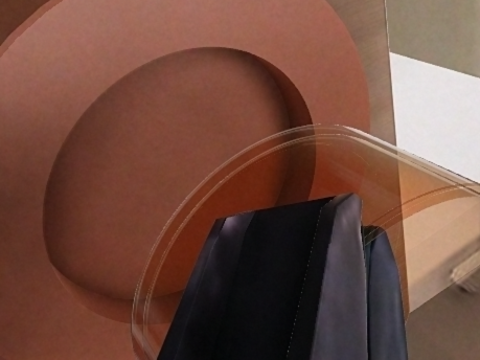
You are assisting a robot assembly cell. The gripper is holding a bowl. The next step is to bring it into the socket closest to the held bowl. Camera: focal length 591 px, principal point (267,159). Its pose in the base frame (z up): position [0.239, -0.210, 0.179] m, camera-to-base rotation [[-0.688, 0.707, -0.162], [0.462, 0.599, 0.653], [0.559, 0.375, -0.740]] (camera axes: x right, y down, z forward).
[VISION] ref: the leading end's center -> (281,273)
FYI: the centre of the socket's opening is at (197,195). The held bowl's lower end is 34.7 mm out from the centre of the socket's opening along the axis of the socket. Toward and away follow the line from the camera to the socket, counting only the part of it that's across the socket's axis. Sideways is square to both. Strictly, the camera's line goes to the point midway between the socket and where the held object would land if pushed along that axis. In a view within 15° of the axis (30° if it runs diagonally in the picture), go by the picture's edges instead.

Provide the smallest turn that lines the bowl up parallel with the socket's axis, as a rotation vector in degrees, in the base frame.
[1, -1, 0]

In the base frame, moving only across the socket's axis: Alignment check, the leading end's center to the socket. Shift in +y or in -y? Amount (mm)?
8 mm -y

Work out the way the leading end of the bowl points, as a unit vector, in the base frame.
[-0.01, -0.02, -1.00]

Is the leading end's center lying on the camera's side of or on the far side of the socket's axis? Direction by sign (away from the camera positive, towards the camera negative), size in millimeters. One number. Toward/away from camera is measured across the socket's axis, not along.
+8

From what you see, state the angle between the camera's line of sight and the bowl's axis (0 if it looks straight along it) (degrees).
51

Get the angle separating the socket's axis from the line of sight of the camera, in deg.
39

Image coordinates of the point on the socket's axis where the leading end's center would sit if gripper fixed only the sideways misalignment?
(267,257)

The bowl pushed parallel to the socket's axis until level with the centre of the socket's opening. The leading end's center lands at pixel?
(211,210)
